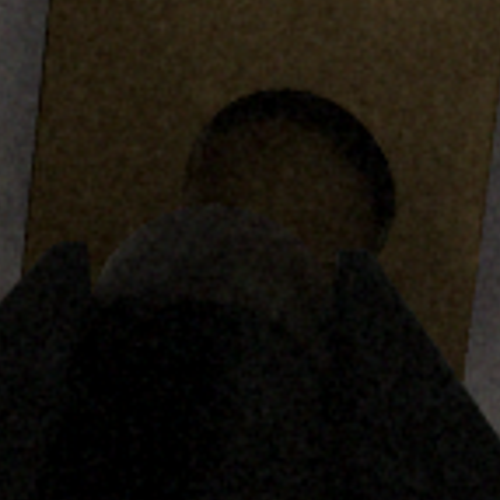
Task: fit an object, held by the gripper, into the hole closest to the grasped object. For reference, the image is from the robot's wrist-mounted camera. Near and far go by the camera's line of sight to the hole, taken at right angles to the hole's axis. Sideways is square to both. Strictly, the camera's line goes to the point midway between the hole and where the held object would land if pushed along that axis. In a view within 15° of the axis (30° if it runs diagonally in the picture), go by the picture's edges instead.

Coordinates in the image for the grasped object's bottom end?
(213, 326)
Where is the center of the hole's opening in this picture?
(286, 194)
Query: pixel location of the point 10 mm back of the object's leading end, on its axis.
(209, 375)
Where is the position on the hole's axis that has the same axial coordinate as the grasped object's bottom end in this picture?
(237, 302)
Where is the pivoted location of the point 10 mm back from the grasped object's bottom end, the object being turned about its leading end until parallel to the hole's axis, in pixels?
(190, 375)
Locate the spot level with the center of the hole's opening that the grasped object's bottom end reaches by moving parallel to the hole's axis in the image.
(268, 214)
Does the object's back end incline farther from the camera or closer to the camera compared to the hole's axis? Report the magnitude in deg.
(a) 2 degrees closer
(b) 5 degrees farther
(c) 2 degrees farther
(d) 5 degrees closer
d
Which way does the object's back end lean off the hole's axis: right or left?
Right
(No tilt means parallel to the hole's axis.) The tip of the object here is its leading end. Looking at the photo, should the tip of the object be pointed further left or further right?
It should be pointed further right.
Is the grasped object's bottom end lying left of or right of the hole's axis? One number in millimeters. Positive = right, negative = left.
-1.0
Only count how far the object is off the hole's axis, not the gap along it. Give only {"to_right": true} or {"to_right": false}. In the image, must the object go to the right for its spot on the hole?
{"to_right": true}
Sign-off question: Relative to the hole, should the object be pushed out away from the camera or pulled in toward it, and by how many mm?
In toward the camera, 3.3 mm
